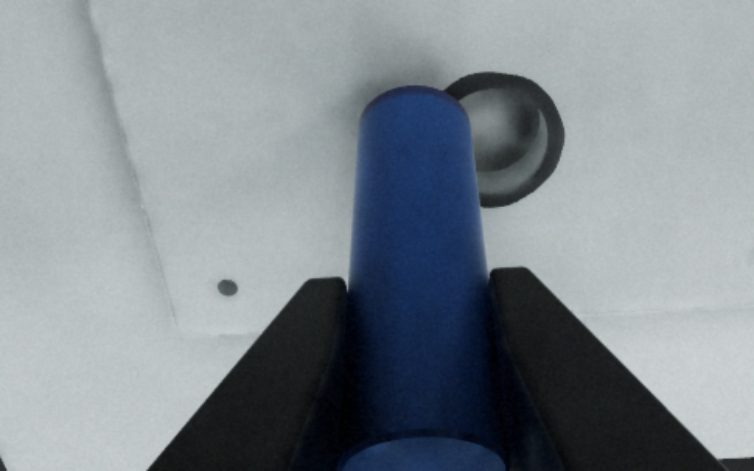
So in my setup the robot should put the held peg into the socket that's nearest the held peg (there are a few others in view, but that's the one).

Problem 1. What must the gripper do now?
Tilt the held peg's rear end 3° to the right and 17° toward the viewer, pivoting on its leading end. Shift the held peg 10.9 mm to the right and 6.2 mm away from the viewer. Then slide it straight in.
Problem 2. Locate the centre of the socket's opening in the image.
(492, 143)
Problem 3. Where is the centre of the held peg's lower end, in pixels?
(414, 129)
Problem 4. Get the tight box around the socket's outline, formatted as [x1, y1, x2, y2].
[436, 89, 549, 193]
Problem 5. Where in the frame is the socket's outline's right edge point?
(548, 133)
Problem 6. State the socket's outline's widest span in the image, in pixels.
114
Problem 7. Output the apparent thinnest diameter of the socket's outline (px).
103
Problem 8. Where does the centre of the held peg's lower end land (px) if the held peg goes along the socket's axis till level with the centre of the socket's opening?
(413, 118)
